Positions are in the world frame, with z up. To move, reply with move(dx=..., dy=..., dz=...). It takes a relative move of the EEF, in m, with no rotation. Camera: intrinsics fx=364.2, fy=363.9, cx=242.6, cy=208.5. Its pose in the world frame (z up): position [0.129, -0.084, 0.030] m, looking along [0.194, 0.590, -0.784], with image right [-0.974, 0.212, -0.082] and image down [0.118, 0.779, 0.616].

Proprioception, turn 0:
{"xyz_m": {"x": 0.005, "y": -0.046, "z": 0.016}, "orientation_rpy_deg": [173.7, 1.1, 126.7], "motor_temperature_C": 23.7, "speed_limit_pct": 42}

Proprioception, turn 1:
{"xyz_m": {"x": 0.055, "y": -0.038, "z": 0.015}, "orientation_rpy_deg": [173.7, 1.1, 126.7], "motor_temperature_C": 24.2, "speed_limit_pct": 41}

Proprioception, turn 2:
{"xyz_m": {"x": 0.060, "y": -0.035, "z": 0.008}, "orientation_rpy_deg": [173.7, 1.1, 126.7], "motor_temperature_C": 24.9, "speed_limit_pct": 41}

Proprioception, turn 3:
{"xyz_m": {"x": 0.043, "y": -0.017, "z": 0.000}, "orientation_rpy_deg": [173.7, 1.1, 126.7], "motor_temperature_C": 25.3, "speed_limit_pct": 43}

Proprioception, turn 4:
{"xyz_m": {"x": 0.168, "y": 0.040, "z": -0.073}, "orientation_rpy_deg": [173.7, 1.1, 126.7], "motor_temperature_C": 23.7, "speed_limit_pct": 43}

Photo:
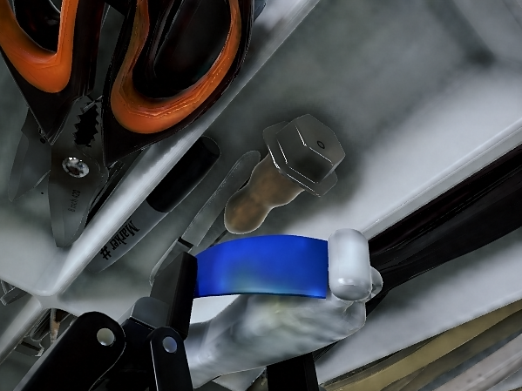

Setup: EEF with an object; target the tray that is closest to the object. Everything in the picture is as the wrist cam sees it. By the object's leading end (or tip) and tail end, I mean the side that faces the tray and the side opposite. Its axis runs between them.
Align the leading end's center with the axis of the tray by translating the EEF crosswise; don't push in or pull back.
move(dx=-0.002, dy=-0.010, dz=0.000)
